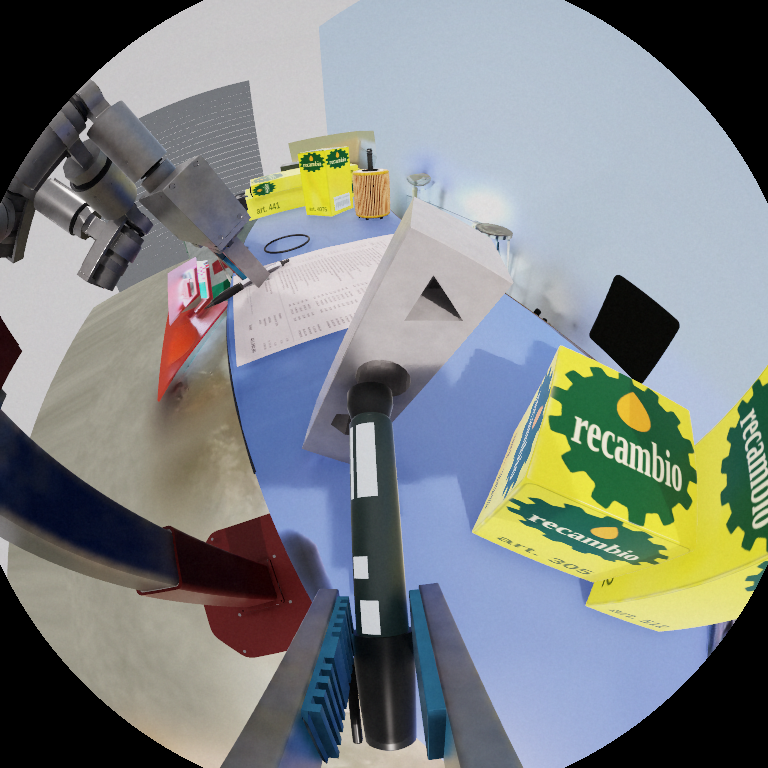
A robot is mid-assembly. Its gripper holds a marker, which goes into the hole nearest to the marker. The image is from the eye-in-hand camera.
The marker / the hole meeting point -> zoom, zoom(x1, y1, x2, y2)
zoom(230, 330, 450, 550)
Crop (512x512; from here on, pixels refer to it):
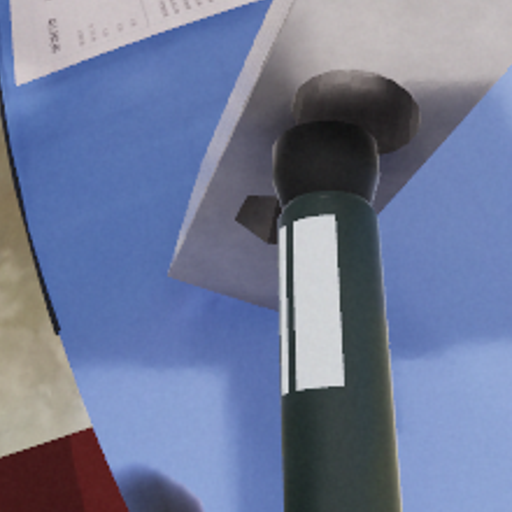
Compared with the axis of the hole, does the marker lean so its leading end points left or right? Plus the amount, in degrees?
left, 11°
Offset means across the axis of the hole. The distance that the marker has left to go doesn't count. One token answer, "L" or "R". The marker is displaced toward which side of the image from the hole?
L
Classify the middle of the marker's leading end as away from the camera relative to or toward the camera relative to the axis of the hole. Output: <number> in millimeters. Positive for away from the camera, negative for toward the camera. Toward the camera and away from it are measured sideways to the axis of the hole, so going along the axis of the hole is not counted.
6.1
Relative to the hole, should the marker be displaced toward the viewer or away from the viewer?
Toward the viewer
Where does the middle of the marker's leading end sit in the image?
[324, 140]
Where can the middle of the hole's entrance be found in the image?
[355, 116]
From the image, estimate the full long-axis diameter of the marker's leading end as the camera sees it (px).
96 px
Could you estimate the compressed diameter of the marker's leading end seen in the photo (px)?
53 px
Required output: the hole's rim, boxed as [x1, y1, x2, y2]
[291, 69, 419, 156]
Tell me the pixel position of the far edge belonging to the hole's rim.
[347, 155]
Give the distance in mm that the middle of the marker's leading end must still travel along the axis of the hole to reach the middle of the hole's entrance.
1.3 mm
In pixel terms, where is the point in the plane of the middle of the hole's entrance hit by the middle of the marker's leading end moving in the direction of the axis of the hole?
[325, 134]
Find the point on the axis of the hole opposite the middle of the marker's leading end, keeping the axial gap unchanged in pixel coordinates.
[354, 122]
